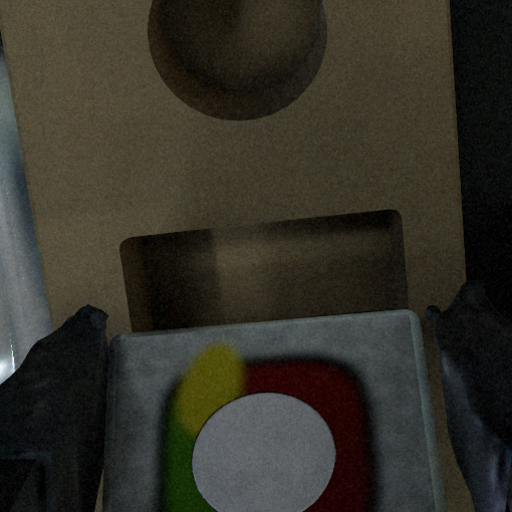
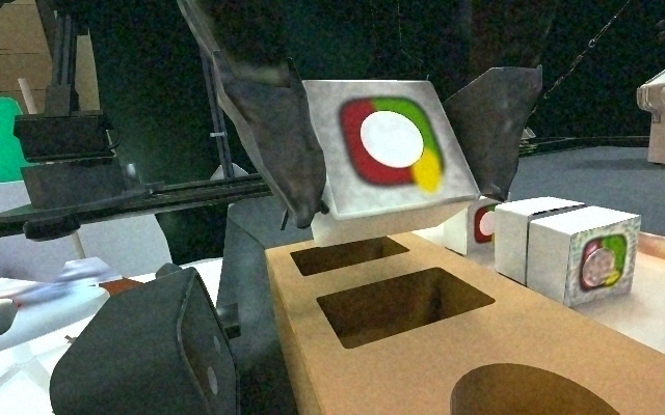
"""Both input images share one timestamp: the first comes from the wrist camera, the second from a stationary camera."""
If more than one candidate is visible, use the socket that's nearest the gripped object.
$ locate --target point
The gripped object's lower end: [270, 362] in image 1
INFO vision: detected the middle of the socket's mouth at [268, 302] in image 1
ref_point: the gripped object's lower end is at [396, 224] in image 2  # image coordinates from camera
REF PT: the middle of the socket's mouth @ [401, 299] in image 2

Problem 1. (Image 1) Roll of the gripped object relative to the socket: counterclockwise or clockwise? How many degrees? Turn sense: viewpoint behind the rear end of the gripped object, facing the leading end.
0 degrees
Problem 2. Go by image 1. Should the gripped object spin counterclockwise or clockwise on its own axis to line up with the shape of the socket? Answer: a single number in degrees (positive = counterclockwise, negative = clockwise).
0
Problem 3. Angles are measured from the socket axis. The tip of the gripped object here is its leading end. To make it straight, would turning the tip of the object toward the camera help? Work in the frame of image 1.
No
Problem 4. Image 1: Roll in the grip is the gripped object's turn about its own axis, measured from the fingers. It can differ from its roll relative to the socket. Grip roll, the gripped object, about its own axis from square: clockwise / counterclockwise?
Counterclockwise
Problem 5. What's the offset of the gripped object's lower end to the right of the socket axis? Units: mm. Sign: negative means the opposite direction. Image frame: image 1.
+0.1
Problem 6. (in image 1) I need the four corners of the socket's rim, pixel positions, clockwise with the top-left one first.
[117, 237], [401, 208], [413, 364], [141, 392]
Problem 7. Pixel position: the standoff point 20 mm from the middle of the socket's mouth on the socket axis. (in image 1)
[269, 361]
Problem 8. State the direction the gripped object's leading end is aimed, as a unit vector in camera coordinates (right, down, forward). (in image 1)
[-0.04, -0.77, 0.64]
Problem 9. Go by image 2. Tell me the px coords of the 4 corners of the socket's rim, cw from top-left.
[315, 297], [437, 266], [499, 301], [345, 350]
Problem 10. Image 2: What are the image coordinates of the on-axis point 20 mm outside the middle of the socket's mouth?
[396, 227]
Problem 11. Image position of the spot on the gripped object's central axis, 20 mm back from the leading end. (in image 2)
[374, 155]
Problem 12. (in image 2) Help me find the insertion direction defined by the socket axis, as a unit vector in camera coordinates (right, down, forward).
[0.10, 0.97, 0.23]
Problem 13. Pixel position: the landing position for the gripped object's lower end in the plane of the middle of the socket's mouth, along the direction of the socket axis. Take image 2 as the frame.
[400, 300]
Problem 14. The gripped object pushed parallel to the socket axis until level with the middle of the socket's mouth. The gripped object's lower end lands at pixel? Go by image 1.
[269, 301]
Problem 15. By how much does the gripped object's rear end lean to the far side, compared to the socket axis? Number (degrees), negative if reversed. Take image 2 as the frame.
+31
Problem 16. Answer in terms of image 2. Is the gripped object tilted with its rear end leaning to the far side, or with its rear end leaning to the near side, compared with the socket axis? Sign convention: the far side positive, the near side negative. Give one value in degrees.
+31
